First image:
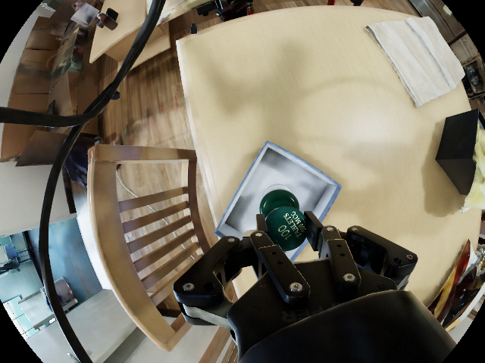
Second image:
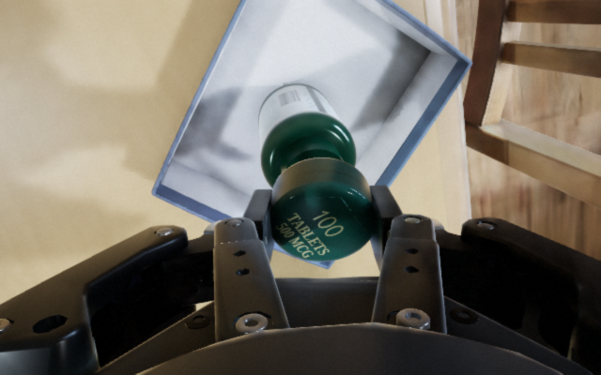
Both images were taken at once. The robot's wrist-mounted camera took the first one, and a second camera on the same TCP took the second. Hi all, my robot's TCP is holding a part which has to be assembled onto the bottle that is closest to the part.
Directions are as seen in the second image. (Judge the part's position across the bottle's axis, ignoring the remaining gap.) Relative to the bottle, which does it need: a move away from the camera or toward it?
away
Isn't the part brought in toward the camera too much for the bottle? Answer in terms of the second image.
Yes
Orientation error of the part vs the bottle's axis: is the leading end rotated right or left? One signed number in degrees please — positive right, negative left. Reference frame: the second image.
10
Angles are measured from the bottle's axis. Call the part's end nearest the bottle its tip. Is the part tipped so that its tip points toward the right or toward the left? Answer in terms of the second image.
Its tip points toward the right.
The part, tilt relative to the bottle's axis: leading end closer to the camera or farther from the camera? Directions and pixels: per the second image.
closer
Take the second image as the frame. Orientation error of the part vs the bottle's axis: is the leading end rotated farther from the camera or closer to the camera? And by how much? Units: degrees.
closer, 11 degrees
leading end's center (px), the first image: (283,227)
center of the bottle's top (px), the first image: (280,214)
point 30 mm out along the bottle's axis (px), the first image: (281,222)
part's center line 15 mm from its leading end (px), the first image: (286,228)
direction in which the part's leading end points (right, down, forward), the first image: [0.05, 0.16, 0.99]
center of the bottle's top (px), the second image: (316,180)
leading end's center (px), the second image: (320,197)
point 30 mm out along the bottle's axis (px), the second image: (326,210)
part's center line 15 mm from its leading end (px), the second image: (322,222)
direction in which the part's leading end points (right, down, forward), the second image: [0.01, -0.62, 0.78]
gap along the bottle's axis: 29 mm
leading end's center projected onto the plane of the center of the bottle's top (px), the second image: (311,169)
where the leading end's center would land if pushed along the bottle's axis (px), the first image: (282,219)
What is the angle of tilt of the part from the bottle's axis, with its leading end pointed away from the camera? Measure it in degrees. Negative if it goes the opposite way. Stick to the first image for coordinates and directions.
12
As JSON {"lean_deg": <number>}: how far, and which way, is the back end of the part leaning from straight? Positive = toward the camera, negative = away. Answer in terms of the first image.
{"lean_deg": 12}
